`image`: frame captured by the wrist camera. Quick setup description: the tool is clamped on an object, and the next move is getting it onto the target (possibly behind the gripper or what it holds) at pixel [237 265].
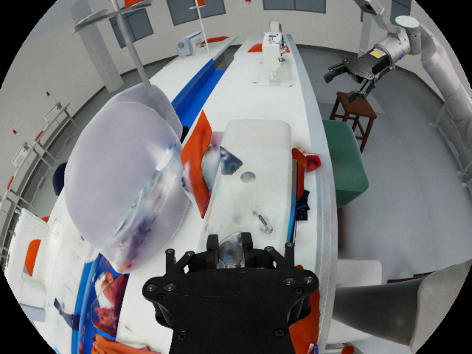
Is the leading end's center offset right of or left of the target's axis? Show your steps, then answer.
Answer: Leading end at [231, 254], target at [237, 265]
Gap along the axis ≈ 24.1 mm
Pushed straight on, it lands at [235, 258]
Its miss has a component of 2.7 px left
Scale that way ≈ 1.01 px/mm
Offset = 2.7 / 1.01 = 2.7 mm
So: Left

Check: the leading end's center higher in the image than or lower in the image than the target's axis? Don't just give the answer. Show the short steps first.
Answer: Leading end at [231, 254], target at [237, 265]
Gap along the axis ≈ 24.1 mm
Pushed straight on, it lands at [235, 258]
Its miss has a component of 7.7 px up in the image
Scale that way ≈ 0.97 px/mm
Offset = 7.7 / 0.97 = 7.9 mm
So: Higher
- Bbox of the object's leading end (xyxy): [218, 242, 243, 266]
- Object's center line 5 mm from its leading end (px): [230, 253]
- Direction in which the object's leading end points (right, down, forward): [0.02, 0.55, 0.84]
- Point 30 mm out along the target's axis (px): [233, 262]
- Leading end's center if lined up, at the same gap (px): [234, 263]
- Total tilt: 8°
